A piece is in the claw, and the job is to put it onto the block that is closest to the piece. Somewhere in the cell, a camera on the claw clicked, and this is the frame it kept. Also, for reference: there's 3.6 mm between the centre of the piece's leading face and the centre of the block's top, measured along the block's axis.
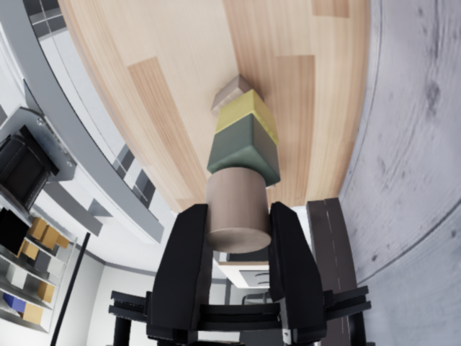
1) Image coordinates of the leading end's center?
[235, 186]

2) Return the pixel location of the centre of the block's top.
[244, 176]

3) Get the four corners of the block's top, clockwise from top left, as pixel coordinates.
[204, 169], [252, 145], [282, 182], [238, 199]

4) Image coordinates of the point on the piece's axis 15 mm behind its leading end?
[236, 214]

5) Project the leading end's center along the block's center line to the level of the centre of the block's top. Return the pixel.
[236, 181]

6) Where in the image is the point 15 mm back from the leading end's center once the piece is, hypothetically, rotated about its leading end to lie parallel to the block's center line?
[233, 213]

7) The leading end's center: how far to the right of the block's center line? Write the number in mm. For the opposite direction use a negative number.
-4

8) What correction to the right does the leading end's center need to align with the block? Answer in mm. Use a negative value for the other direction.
4

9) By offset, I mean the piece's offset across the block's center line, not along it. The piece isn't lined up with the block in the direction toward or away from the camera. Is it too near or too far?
Too far

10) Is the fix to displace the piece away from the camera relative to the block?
No

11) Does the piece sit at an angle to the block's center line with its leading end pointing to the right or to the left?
left

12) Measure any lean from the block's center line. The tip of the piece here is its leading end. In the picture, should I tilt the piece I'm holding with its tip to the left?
No
